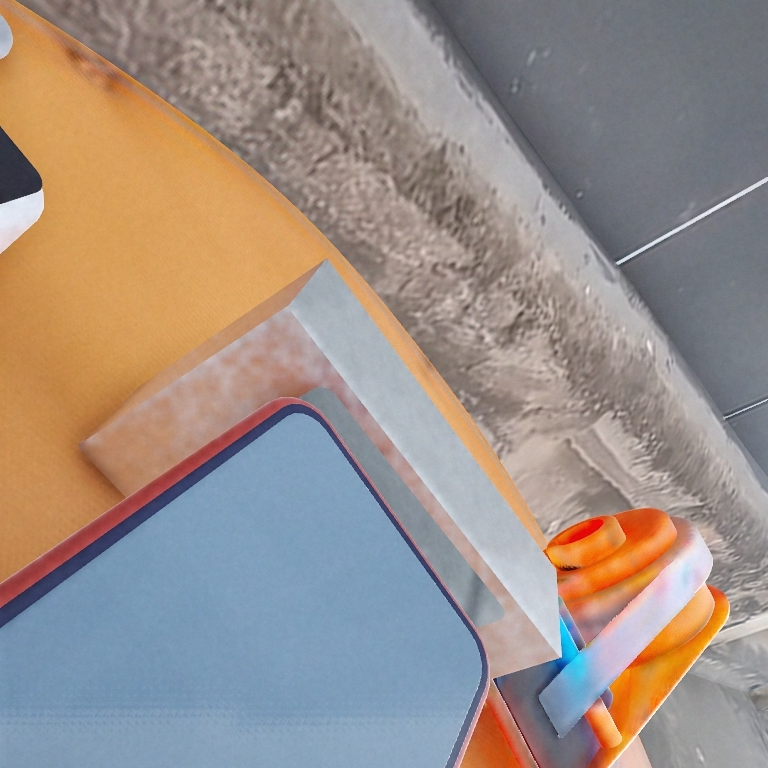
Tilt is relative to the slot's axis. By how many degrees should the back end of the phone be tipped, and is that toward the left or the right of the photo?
15°, toward the right.
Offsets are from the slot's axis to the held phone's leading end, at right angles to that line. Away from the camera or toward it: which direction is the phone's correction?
Away from the camera.
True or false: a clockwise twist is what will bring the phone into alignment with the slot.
True
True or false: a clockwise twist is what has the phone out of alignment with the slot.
False
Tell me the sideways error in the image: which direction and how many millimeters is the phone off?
Left, 3 mm
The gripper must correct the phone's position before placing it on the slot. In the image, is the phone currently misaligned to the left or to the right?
To the left
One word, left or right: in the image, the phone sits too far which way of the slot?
left
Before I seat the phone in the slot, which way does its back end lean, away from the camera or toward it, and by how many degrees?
Toward the camera, by 2 degrees.
